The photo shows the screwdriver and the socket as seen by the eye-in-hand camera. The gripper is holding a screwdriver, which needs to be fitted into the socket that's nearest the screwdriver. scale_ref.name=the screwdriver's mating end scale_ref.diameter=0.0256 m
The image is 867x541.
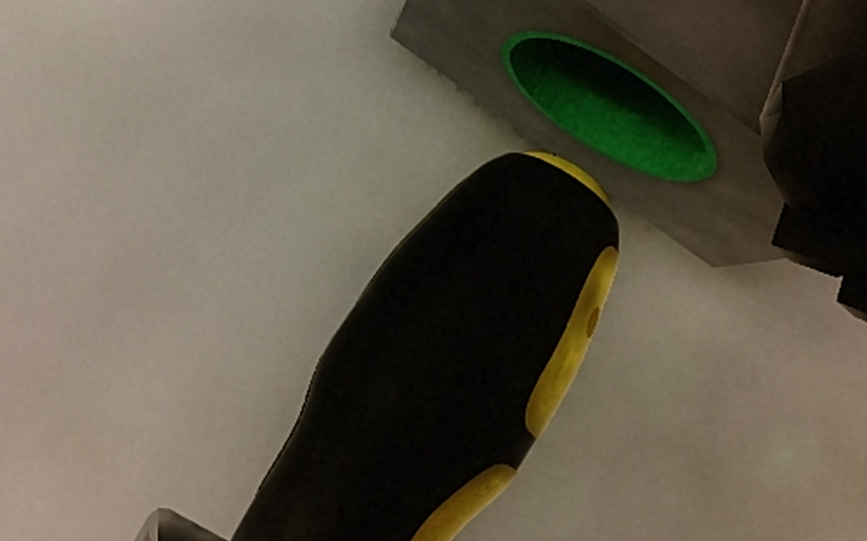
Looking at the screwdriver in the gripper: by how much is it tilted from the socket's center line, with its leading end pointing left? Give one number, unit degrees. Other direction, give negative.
0
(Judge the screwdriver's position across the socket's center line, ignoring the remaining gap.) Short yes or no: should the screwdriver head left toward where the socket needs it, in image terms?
Yes
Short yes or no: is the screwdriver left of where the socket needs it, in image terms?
No
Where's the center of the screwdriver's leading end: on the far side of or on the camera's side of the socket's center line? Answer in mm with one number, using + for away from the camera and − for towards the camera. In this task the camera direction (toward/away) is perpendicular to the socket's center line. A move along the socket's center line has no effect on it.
2.5
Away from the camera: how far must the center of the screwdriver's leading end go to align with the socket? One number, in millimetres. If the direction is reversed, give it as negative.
-2.5
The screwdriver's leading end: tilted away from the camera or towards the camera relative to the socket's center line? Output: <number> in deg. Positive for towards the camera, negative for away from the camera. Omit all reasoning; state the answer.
1
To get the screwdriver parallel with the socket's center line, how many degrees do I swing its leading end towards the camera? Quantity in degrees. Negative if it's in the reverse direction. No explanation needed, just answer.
-1
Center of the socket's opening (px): [604, 110]
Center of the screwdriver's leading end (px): [574, 170]
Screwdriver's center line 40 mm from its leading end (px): [388, 457]
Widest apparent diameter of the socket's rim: 226 px
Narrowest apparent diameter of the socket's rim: 82 px
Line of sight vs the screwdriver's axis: 73°
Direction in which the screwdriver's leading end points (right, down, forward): [0.55, -0.79, 0.27]
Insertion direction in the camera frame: [0.54, -0.79, 0.28]
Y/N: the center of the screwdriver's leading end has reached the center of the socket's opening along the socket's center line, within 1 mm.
No
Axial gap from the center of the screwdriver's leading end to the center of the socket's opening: 7.9 mm
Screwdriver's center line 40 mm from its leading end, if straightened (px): [389, 458]
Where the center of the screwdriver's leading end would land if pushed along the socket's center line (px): [606, 120]
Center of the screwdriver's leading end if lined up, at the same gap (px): [571, 161]
